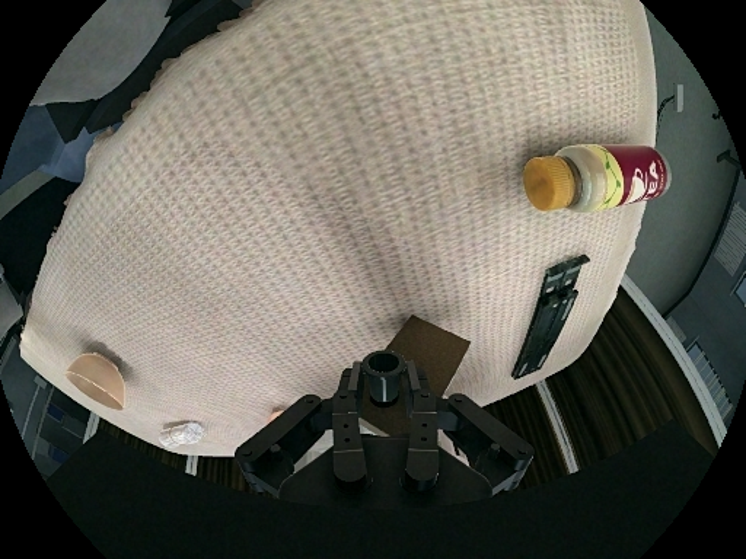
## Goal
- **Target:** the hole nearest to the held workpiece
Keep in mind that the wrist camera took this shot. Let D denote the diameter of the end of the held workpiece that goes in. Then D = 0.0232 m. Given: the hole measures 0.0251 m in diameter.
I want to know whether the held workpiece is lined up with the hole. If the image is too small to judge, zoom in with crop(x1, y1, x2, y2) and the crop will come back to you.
crop(310, 330, 460, 480)
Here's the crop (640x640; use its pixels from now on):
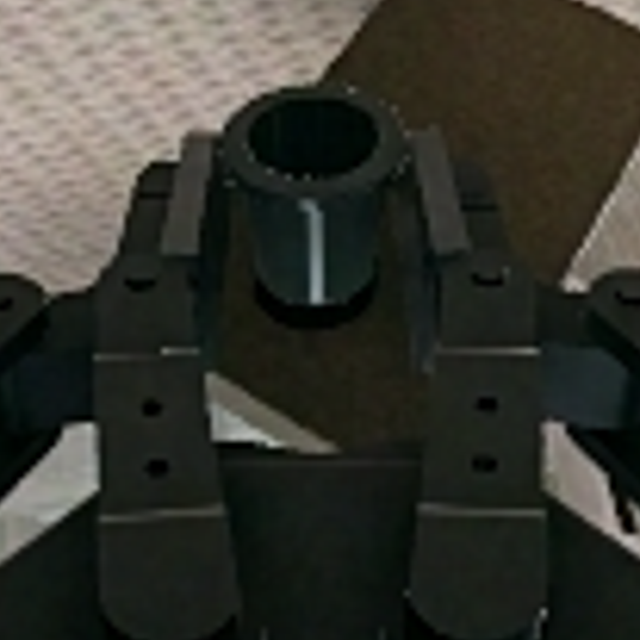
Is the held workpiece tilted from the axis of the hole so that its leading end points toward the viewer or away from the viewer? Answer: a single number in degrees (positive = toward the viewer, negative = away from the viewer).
20.3
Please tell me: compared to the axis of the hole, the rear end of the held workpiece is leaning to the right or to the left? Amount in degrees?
Left, 1.7°
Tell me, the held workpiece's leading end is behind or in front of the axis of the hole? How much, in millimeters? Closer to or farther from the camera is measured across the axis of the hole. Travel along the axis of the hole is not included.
In front, 6 mm
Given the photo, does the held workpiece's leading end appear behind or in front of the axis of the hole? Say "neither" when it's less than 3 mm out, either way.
In front
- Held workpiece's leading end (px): [315, 267]
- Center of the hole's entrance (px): [313, 270]
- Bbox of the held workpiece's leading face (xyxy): [257, 228, 374, 309]
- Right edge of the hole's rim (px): [380, 270]
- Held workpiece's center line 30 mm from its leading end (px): [313, 137]
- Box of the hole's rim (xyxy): [247, 212, 380, 330]
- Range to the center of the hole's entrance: 21.9 cm
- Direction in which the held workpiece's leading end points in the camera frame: [0.04, 0.93, 0.36]
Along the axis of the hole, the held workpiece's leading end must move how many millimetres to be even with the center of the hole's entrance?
Hard to tell at this size: roughly 8 to 31 mm. A closer look would help.
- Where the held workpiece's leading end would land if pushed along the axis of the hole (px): [315, 298]
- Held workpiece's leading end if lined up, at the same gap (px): [314, 238]
